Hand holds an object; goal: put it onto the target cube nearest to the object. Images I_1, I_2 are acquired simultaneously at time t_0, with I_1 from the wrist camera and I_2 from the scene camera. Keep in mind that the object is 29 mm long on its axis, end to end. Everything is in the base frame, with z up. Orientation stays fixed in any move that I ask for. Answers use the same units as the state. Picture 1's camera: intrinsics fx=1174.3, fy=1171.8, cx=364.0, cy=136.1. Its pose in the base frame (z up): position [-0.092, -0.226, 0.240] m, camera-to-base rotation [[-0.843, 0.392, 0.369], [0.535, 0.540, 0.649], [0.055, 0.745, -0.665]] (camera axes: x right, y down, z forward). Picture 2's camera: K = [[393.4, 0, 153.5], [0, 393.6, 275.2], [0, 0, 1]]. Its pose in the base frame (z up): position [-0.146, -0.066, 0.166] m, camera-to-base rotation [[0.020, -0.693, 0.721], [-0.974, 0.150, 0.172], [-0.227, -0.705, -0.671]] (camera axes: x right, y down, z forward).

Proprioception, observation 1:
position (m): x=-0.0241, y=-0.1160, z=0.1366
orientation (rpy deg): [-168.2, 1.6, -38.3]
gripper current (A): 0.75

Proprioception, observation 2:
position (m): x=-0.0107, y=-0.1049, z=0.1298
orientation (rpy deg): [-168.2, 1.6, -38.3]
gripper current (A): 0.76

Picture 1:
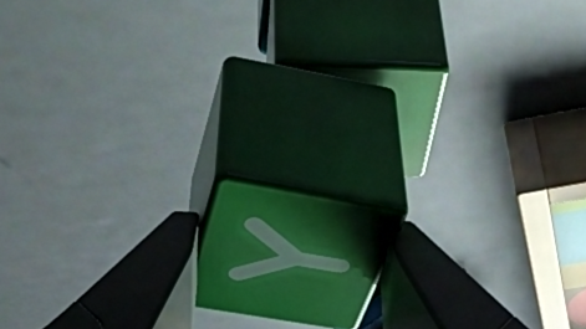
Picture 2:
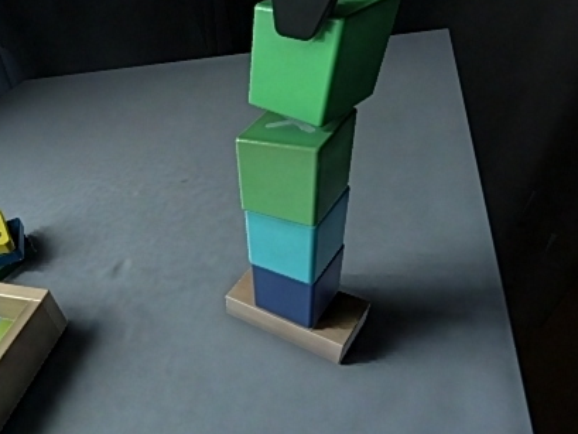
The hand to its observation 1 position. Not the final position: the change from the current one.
x=-0.0134, y=-0.0111, z=0.0068
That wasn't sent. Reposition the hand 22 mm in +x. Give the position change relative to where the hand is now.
x=0.0220, y=0.0000, z=0.0000
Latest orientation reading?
[-168.2, 1.6, -38.3]
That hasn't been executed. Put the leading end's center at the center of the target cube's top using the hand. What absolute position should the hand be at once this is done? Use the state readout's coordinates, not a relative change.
x=-0.0195, y=-0.0984, z=0.1272
